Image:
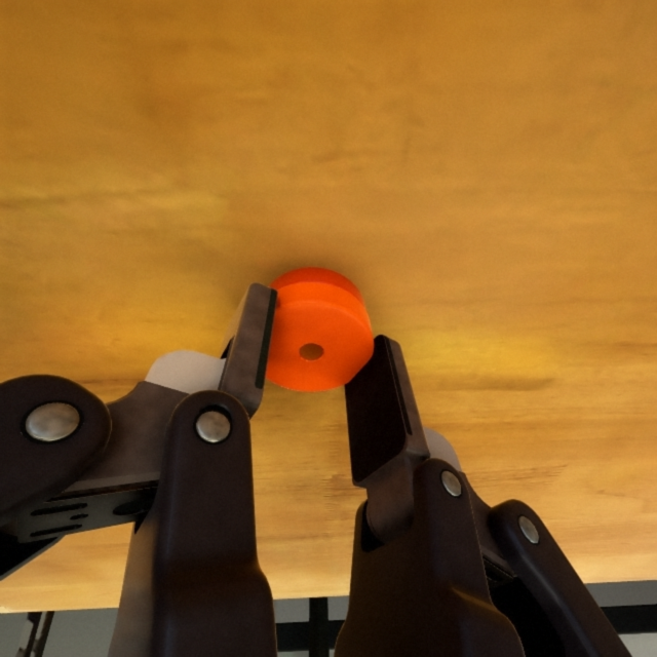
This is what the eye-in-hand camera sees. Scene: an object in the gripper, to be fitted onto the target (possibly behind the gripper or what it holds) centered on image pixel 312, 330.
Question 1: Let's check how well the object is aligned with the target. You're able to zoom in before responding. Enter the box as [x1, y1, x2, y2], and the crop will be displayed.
[190, 220, 380, 410]
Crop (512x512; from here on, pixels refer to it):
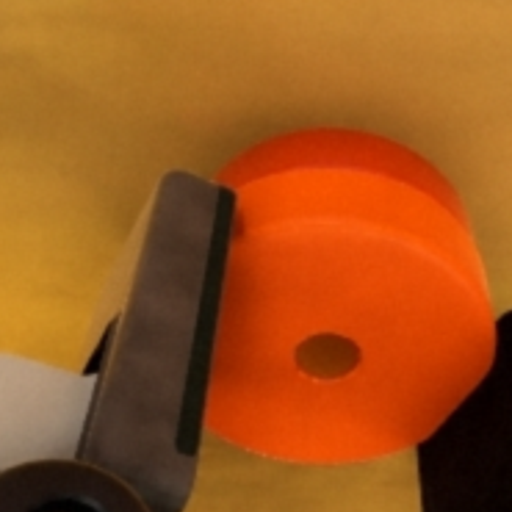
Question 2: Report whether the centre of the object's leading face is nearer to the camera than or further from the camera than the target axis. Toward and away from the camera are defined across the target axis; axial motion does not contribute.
nearer
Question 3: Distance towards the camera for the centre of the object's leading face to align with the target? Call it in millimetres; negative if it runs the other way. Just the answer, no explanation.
-3
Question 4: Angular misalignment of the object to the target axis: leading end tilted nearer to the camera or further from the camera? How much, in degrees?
2.9° nearer
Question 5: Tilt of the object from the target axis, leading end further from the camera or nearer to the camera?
nearer
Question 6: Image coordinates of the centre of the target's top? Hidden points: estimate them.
x=331, y=298
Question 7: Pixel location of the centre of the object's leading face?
x=327, y=299
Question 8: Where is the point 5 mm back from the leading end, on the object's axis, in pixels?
x=327, y=329
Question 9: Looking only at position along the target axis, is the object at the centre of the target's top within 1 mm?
no
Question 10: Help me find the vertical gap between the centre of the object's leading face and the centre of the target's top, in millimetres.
4
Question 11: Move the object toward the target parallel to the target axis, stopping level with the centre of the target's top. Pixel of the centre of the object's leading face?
x=327, y=277
